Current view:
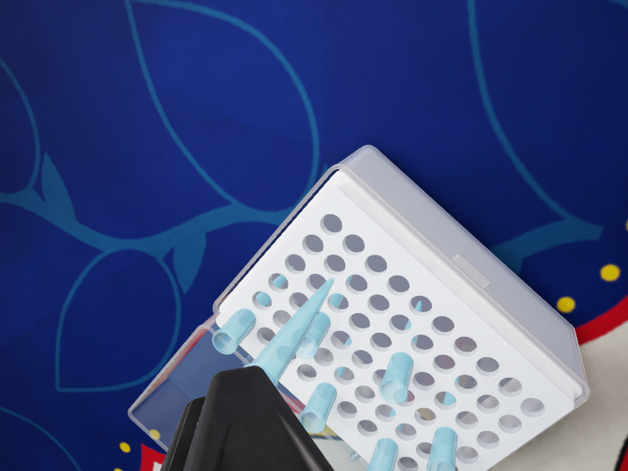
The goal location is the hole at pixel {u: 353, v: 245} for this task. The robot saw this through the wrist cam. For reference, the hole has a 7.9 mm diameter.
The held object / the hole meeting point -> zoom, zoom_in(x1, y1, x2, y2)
zoom_in(250, 200, 420, 370)
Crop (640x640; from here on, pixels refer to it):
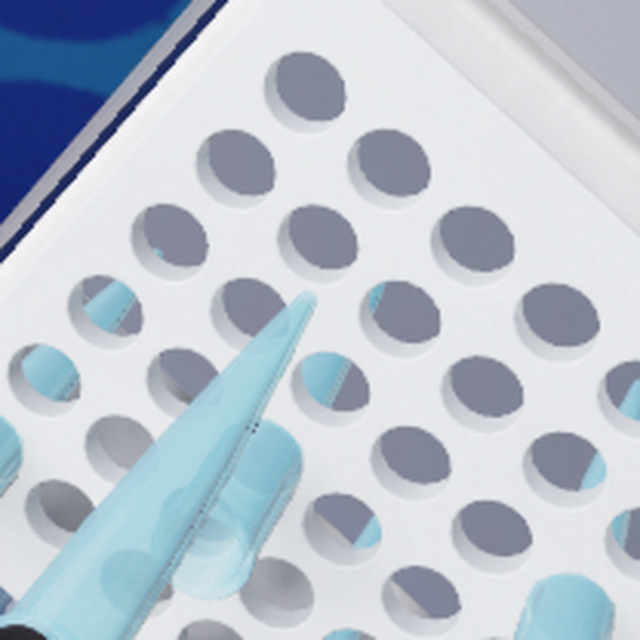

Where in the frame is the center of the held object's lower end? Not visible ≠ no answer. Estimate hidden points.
(308, 298)

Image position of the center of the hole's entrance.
(388, 170)

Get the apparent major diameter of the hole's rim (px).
85 px

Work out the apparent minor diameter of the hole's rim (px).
77 px

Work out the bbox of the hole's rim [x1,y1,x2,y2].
[347, 130, 430, 211]

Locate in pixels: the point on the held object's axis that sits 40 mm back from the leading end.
(114, 569)

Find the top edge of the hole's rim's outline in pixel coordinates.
(389, 129)

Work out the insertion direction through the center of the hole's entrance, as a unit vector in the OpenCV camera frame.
[0.30, -0.32, 0.90]

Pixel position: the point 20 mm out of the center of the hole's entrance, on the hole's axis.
(331, 249)

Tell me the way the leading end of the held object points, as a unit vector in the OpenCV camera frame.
[0.33, -0.36, 0.88]

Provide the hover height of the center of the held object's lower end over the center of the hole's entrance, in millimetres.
38 mm

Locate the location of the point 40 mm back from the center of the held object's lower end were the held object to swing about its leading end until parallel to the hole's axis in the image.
(132, 546)

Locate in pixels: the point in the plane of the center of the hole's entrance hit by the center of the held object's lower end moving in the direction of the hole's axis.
(420, 142)

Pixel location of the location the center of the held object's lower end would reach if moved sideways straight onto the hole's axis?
(272, 330)

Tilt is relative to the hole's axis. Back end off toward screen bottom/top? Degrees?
Toward screen bottom, 3°

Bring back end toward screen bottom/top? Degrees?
Toward screen top, 3°

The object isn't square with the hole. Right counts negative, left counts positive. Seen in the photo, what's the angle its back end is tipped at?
2°

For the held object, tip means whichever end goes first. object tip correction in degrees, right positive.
-2

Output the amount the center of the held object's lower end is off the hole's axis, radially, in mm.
4 mm

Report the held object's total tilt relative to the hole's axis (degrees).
3 degrees
